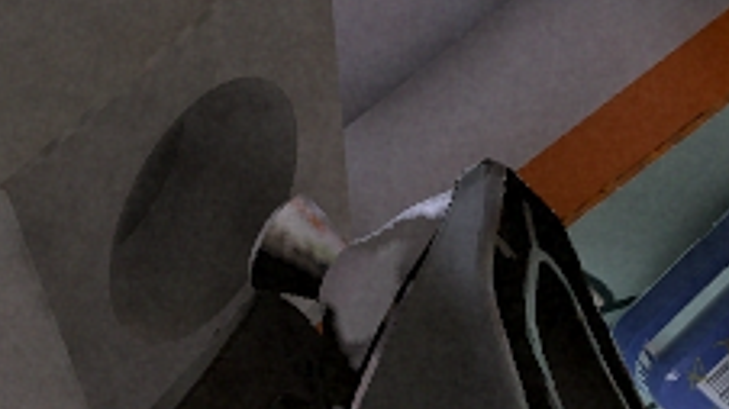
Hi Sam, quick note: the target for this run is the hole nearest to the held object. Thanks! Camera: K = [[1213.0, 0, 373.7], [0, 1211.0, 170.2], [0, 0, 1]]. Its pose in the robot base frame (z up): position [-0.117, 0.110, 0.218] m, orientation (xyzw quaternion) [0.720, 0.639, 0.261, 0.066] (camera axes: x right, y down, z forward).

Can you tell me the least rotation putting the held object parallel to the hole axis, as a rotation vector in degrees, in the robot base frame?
[4, -6, 4]
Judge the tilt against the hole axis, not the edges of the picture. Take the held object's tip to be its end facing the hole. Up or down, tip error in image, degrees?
Up 2.5°
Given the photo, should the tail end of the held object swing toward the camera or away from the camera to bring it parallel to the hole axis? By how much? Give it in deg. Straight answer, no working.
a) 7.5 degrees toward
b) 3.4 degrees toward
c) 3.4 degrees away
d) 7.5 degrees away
a
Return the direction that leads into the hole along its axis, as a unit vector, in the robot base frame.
[-0.18, -0.63, -0.76]
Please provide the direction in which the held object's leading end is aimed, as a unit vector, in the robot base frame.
[-0.30, -0.66, -0.69]
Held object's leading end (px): (275, 238)
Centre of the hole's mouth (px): (211, 212)
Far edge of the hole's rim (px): (271, 242)
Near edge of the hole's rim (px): (137, 175)
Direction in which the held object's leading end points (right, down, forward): [-0.85, -0.44, 0.30]
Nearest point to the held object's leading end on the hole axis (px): (271, 242)
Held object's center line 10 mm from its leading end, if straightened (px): (342, 272)
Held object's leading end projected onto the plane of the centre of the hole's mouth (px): (215, 208)
